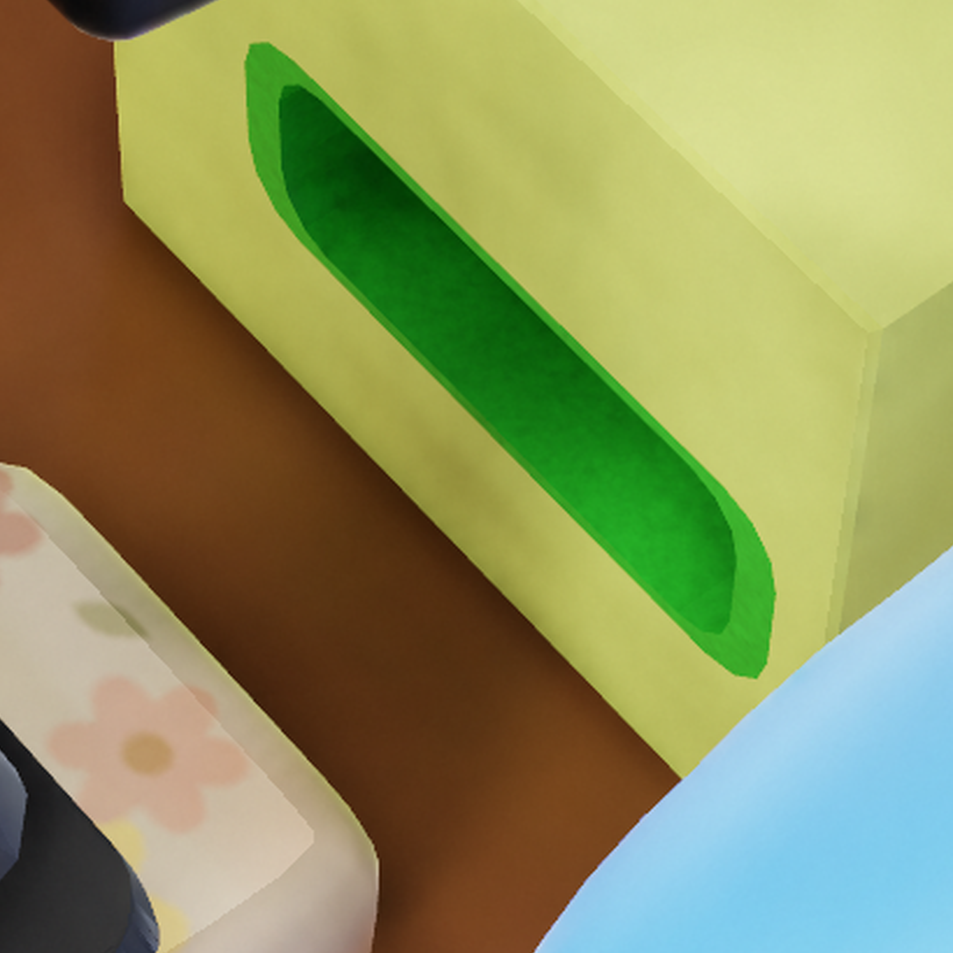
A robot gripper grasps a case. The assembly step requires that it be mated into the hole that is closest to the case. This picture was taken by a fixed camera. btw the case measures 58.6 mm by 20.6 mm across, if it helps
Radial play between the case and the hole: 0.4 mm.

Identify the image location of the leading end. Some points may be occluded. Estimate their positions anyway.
(205, 692)
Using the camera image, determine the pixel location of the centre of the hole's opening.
(499, 356)
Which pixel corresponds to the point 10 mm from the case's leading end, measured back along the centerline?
(110, 748)
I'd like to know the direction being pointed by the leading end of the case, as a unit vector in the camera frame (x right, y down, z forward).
[0.78, -0.45, 0.45]
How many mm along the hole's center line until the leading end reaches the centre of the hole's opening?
33.4 mm
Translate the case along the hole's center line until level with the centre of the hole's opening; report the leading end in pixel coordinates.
(515, 485)
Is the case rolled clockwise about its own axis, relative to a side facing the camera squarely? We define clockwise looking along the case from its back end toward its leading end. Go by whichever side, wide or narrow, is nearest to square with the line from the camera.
No
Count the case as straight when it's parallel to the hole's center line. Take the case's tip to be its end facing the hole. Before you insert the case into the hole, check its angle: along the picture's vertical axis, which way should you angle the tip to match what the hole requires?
Up
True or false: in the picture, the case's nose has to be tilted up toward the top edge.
True
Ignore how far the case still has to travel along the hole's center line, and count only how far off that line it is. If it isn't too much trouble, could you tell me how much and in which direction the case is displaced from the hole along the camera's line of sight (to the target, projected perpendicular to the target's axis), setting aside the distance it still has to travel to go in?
12.8 mm away from the camera
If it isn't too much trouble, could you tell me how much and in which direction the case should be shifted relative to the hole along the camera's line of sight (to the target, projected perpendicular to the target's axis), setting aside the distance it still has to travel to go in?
12.8 mm toward the camera
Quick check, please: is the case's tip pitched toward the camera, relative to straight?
No
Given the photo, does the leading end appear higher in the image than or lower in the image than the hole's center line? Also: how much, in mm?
Lower, 9.8 mm
